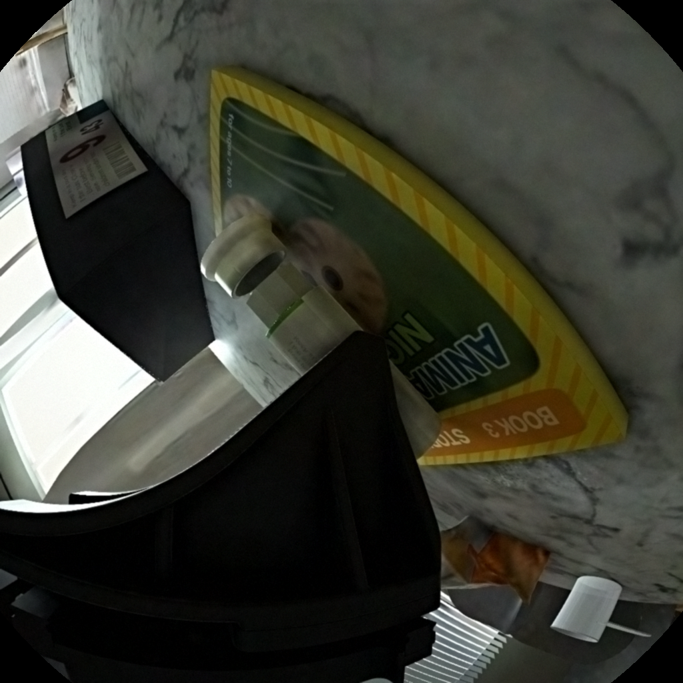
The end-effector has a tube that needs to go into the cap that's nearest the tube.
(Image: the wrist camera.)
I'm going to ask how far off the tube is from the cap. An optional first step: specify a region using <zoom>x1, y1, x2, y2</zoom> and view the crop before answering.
<zoom>230, 220, 390, 380</zoom>
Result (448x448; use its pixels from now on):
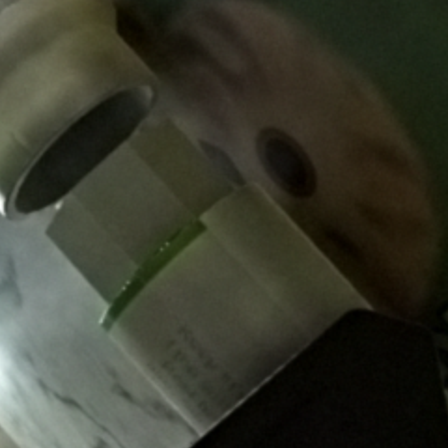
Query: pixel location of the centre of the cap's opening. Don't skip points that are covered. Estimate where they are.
(84, 150)
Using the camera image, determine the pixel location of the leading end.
(111, 180)
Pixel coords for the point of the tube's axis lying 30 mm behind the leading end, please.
(259, 342)
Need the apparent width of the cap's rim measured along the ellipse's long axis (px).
181 px
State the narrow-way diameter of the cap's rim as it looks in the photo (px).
50 px
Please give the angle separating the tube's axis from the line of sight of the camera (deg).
75.5°
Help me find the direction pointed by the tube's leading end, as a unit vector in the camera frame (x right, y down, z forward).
[-0.67, -0.74, -0.05]
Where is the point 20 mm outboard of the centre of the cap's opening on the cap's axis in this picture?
(178, 253)
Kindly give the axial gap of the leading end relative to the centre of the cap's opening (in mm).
6.4 mm
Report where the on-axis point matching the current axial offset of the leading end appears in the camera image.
(113, 182)
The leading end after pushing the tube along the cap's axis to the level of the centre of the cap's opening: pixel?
(82, 148)
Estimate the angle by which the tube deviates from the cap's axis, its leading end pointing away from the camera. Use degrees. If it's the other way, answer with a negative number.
0.9
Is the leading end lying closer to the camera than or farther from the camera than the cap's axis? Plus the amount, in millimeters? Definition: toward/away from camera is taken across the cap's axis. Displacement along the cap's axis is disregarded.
Closer, 1.7 mm
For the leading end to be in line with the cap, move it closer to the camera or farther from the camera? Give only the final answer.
Farther
